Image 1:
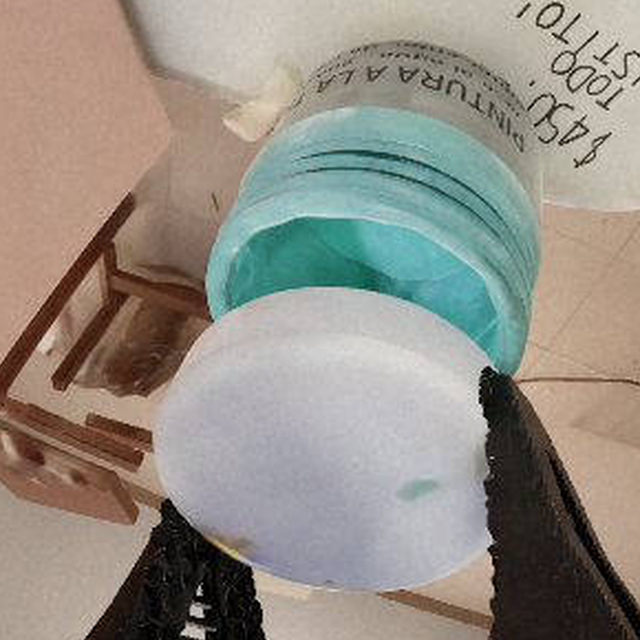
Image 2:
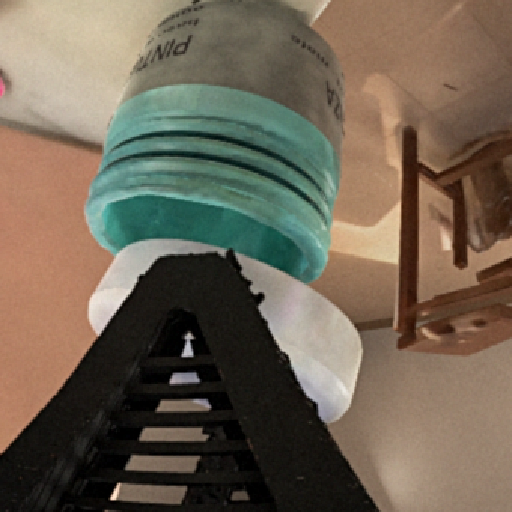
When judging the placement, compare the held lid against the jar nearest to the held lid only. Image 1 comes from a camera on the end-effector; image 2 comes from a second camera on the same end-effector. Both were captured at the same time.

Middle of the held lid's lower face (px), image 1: (341, 434)
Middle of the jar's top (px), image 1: (358, 335)
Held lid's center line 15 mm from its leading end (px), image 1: (329, 490)
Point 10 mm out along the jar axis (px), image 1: (346, 373)
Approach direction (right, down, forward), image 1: [0.32, -0.69, 0.64]
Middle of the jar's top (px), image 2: (201, 254)
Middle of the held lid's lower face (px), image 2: (232, 323)
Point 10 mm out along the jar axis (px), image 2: (194, 289)
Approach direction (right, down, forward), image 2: [0.13, -0.82, 0.56]
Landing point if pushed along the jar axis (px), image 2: (242, 266)
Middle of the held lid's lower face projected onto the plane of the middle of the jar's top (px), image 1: (361, 371)

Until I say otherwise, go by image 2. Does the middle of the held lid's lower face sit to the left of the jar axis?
No

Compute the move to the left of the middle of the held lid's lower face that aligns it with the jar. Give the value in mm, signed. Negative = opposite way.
11.4

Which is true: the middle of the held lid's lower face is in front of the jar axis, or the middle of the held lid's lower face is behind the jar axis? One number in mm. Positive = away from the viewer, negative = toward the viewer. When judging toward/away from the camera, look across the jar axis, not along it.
2.3

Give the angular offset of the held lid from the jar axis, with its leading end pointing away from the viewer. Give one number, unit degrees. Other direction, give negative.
9.9

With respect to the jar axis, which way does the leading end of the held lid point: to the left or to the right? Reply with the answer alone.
Right
